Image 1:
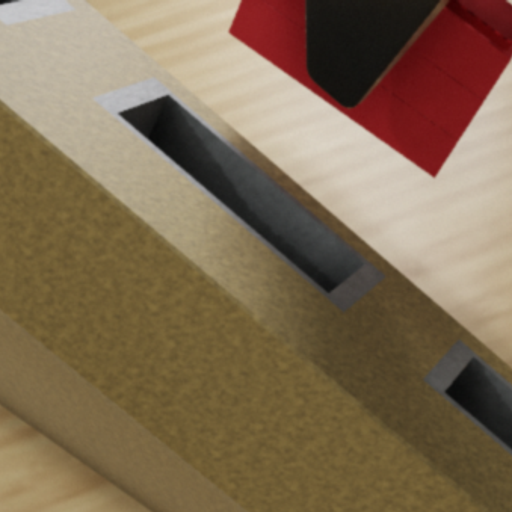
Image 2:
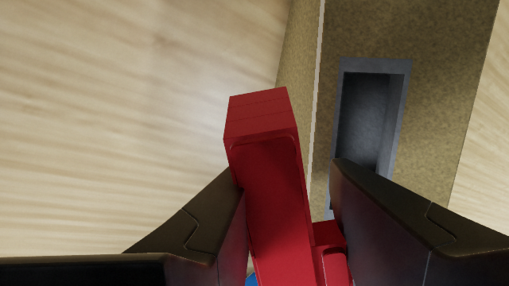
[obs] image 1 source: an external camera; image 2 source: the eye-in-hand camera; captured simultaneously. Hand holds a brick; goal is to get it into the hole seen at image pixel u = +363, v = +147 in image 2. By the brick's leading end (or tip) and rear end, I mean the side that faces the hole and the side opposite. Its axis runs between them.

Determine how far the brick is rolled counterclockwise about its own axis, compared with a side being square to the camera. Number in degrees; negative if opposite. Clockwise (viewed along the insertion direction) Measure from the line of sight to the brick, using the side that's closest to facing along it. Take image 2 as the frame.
+4

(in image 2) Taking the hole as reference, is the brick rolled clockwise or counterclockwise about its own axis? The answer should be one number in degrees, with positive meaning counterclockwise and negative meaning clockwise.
+11

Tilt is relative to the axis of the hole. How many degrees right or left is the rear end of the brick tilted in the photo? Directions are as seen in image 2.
7° right.

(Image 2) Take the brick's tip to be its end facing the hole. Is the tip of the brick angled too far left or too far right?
Too far left
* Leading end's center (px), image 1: x=345, y=90
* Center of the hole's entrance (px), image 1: x=246, y=192
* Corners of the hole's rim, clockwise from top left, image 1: x=117, y=113, x=168, y=94, x=365, y=264, x=328, y=293
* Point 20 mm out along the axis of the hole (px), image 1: x=295, y=104
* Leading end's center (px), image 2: x=272, y=166
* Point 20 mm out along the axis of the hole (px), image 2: x=372, y=177
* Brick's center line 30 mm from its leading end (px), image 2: x=278, y=228
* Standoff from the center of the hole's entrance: 16.1 mm
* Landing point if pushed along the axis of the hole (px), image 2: x=275, y=144
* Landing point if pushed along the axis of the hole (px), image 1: x=308, y=154

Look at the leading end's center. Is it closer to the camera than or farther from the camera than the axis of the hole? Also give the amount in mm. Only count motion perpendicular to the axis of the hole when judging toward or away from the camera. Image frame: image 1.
Farther, 28.1 mm

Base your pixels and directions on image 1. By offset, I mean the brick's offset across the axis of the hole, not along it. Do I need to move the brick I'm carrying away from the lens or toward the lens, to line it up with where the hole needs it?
I need to move it toward the lens.

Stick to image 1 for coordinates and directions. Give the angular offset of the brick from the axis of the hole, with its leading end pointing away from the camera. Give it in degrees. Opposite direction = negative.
+7

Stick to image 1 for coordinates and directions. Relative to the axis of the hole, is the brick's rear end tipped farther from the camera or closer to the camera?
Closer

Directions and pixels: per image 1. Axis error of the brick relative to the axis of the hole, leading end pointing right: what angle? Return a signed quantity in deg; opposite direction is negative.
+2
